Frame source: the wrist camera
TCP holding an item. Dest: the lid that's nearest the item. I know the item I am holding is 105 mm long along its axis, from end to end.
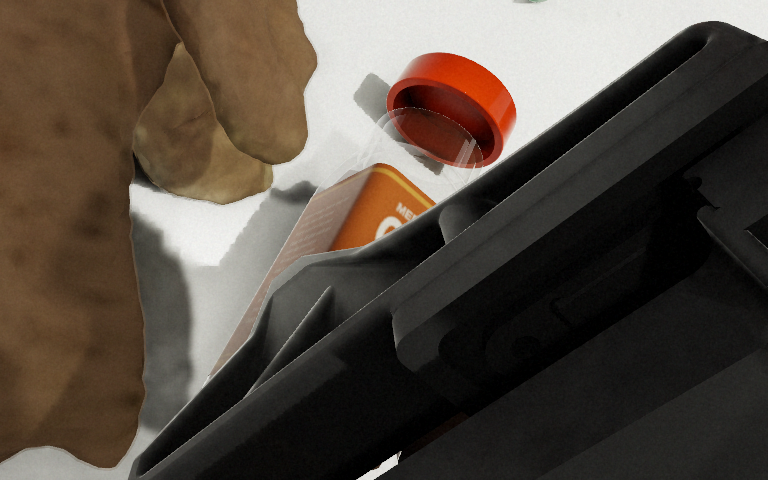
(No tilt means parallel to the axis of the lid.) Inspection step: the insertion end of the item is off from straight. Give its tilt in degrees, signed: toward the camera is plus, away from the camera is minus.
-7°
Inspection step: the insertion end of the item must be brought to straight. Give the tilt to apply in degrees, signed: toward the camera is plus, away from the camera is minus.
7°
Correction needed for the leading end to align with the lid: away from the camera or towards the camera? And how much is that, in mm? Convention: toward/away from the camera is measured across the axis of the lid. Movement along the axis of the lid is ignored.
away, 4.1 mm
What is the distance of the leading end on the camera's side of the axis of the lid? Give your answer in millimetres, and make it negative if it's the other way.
4.1
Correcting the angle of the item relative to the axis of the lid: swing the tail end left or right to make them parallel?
left
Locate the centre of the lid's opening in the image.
[442, 126]
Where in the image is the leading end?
[427, 150]
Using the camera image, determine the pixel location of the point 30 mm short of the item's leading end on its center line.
[394, 220]
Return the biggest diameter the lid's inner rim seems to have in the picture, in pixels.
111 px
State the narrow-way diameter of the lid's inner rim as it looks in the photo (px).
63 px
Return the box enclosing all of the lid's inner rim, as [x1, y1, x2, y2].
[394, 84, 494, 163]
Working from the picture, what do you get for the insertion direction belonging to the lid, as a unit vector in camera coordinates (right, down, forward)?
[0.47, -0.79, 0.39]
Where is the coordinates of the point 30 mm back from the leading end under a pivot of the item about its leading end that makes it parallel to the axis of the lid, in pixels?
[385, 221]
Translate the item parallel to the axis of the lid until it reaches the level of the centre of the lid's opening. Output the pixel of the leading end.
[445, 120]
